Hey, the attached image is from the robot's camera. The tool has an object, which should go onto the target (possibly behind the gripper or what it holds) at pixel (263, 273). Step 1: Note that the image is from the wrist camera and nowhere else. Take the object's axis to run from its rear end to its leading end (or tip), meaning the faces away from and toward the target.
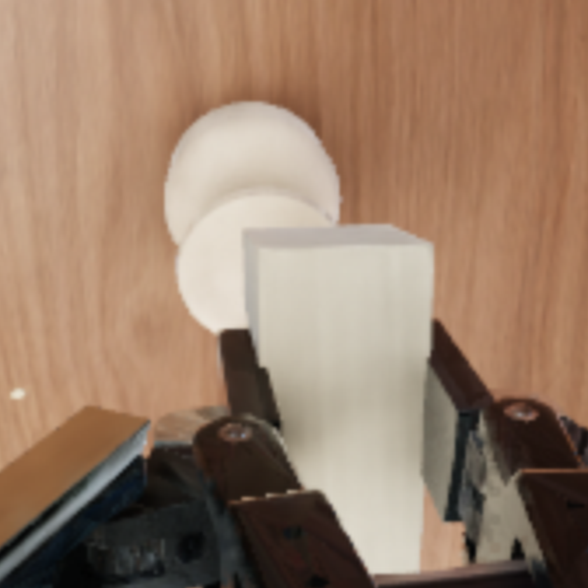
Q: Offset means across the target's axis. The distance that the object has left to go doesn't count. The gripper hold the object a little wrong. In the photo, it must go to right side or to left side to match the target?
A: Left side
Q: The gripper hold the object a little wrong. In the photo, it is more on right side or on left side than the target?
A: Right side
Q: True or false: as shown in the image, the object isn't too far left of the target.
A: True
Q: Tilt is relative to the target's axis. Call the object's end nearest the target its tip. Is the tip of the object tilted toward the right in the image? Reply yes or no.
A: no
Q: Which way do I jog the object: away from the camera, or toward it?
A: toward
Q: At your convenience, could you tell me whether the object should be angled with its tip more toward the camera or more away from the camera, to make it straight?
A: Toward
